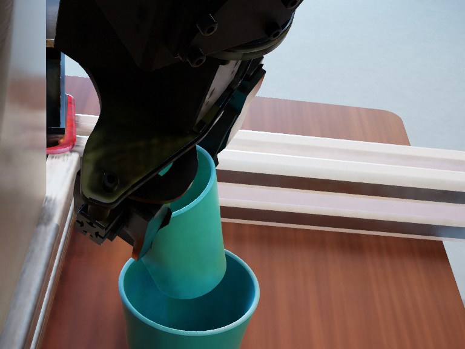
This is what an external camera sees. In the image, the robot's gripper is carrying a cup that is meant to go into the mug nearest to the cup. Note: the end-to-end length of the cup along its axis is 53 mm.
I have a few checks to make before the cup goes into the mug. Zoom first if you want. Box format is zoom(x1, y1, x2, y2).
zoom(110, 139, 320, 349)
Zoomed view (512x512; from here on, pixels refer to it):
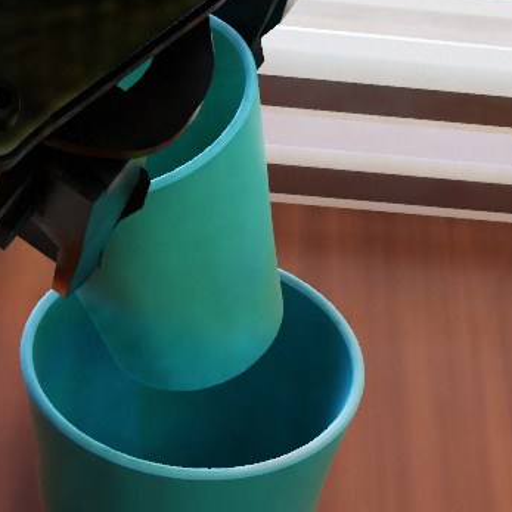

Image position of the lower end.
(196, 322)

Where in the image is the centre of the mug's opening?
(194, 352)

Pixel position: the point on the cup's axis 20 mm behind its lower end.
(169, 242)

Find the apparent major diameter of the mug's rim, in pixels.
323

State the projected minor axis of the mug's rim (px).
212

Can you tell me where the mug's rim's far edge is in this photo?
(206, 253)

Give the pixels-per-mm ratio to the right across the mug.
5.9

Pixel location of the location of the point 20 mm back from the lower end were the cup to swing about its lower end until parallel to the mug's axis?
(207, 227)

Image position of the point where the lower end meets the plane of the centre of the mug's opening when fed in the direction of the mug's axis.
(192, 353)

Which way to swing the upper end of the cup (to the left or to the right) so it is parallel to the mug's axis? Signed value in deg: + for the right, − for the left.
17

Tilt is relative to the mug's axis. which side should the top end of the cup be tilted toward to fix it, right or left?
right

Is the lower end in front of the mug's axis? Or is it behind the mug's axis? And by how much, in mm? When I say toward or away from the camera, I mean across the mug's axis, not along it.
0 mm

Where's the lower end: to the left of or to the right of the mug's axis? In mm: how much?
0 mm

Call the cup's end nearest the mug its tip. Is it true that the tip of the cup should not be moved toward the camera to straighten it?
No
